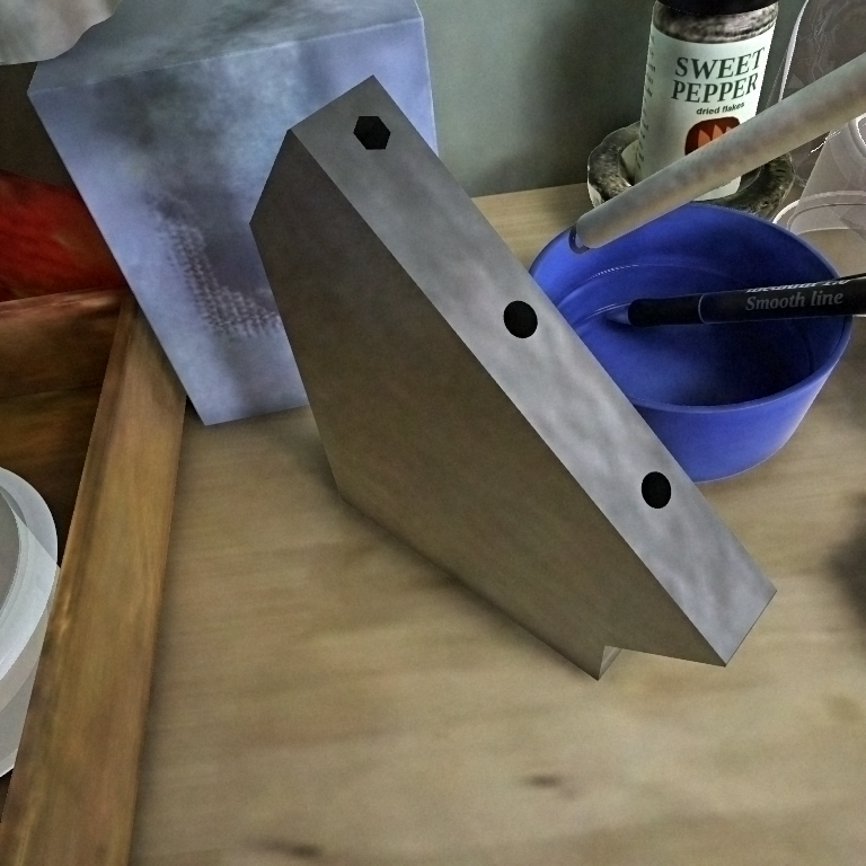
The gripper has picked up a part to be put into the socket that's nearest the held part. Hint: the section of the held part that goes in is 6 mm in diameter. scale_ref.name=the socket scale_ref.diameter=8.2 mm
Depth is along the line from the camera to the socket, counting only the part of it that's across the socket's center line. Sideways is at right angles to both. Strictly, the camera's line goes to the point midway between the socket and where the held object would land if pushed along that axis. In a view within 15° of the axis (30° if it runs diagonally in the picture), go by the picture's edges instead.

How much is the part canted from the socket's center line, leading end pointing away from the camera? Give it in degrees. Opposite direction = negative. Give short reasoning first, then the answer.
If it were straight, the part would be seen about 40° from end-on
It's seen about 45° from end-on
Its tail end leans 45 - 40 = 5° farther from the camera, so its leading end points closer to the camera
Answer: -5
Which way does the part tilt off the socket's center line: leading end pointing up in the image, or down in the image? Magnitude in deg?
Up, 4°
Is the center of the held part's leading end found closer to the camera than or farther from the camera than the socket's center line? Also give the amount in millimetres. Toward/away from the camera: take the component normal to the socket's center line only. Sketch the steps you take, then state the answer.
Leading end at (569, 242), socket at (520, 319)
Gap along the axis ≈ 29.3 mm
Pushed straight in, it lands at (491, 296)
Its miss has a component of 12.8 px closer to the camera
Scale that way ≈ 4.05 px/mm
Offset = 12.8 / 4.05 = 3.2 mm
Answer: Closer, 3.2 mm
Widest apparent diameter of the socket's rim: 39 px
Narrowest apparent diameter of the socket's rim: 32 px
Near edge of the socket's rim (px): (506, 328)
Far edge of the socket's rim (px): (534, 310)
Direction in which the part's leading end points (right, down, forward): [-0.48, 0.13, 0.87]
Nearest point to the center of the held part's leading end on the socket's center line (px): (603, 271)
